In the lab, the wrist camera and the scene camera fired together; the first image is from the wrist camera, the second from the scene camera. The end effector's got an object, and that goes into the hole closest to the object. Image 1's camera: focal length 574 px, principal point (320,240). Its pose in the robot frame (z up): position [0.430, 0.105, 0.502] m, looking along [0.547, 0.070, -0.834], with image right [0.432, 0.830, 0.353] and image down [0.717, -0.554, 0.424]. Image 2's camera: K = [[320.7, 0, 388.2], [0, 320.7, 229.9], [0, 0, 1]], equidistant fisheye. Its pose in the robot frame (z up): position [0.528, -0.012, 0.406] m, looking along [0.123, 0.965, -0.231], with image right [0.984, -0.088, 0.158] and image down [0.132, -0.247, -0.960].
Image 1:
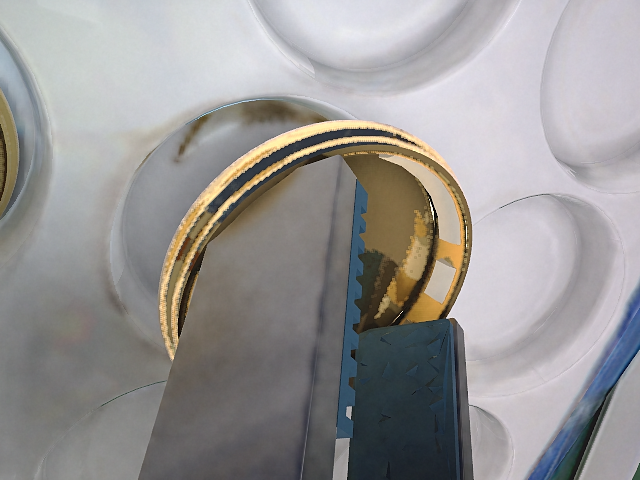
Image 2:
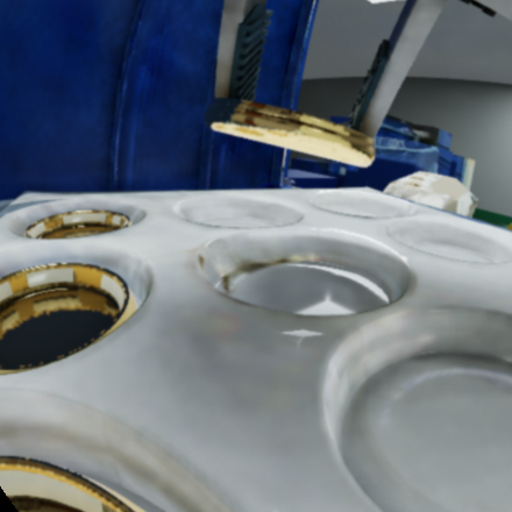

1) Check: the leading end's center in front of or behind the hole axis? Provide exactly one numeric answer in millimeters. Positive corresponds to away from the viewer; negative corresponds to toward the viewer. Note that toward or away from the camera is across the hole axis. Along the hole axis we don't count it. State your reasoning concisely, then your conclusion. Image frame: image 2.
Image 2: leading end at (286,146), hole at (306,258)
Image 1: leading end at (316,268), hole at (270,244)
Let g be the gap along the axis, d the offset away from image 2's camera, and s the offset to the right in image 2
s ≈ -12.3 mm
In image 2 it looks 40.9 mm out along the axis: 0.94 g + 0.34 d + 0.02 s = 40.9
In image 1 it looks 5.3 mm across the axis (right is positive): 0.98 d + 0.19 s = 5.3
Solving: g = 41.0 mm, d = 7.8 mm
Final answer: 7.8
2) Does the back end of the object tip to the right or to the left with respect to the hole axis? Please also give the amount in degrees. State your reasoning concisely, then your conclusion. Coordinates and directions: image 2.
Leading end at (286,146)
10 mm back along its center line: (293,121)
If it were straight, that would be at (290,121)
The difference has a component of 3.5 px to the right
At about 2.59 px/mm, that's 3.5 / 2.59 = 1.4 mm
Its back end leans asin(1.4 / 10) = 8° that way, so its leading end points to the left
Final answer: Right, 8°
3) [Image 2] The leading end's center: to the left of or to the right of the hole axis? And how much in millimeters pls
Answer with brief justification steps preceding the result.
Leading end at (286,146), hole at (306,258)
Gap along the axis ≈ 40.9 mm
Pushed straight in, it lands at (276,249)
Its miss has a component of 30.7 px to the left
Scale that way ≈ 2.5 px/mm
Offset = 30.7 / 2.5 = 12.3 mm
Final answer: Left, 12.3 mm
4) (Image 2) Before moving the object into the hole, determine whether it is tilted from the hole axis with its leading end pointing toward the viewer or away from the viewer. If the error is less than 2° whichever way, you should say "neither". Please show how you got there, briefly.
If it were straight, the object would be seen about 89° from end-on
It's seen about 89° from end-on
Its back end leans 89 - 89 = 0°
Final answer: neither
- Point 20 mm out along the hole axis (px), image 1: (292,279)
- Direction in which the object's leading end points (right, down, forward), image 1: [-0.44, -0.49, 0.75]
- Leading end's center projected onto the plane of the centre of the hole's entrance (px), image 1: (263,198)
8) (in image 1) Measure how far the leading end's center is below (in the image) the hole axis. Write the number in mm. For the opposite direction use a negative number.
-14.5
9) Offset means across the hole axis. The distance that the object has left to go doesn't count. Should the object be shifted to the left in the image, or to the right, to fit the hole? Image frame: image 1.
It should be shifted to the right.
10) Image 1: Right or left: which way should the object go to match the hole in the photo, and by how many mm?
Right, 1.3 mm
